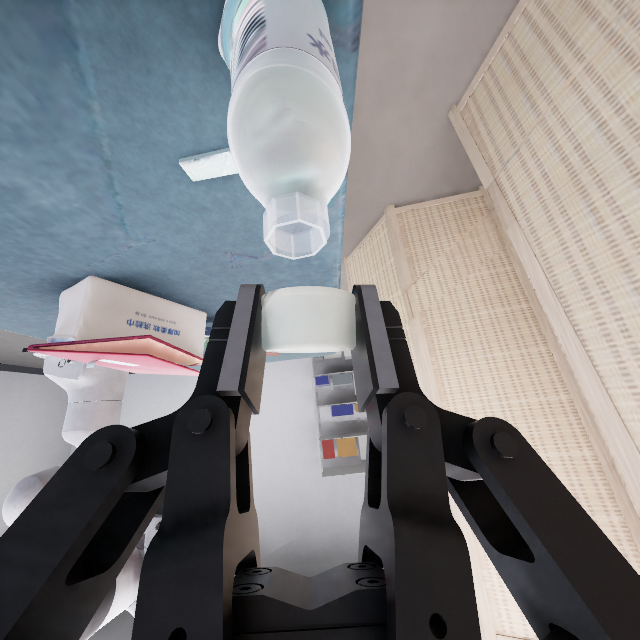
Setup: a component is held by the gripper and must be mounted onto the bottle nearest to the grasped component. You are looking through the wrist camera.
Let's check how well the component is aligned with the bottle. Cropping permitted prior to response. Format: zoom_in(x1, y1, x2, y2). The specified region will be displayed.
zoom_in(180, 140, 450, 410)
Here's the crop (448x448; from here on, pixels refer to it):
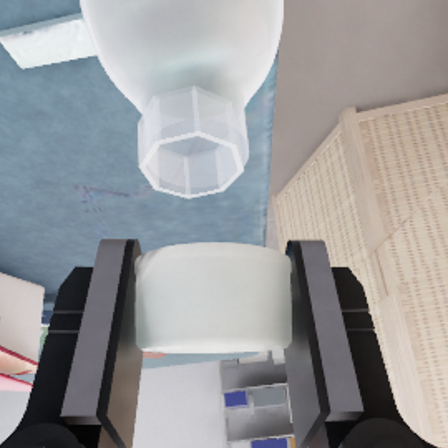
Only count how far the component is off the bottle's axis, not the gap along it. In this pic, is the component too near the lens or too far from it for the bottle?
Too near
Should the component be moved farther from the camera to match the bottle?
Yes
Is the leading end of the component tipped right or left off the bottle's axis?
Right
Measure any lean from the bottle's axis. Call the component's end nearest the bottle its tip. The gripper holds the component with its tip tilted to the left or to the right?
The tip is tilted to the right.
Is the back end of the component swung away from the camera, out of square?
Yes
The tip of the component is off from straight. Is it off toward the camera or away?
toward
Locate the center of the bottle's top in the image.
x=193, y=168
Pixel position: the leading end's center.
x=213, y=266
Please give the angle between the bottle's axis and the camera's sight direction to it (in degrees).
53°
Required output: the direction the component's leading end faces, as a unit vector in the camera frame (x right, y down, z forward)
[-0.02, -0.98, 0.18]
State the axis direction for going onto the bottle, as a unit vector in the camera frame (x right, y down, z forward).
[-0.10, -0.94, 0.33]
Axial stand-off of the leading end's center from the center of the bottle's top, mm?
31.2 mm
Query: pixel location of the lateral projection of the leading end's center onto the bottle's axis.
x=202, y=283
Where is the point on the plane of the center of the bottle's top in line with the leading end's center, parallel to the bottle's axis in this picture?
x=202, y=142
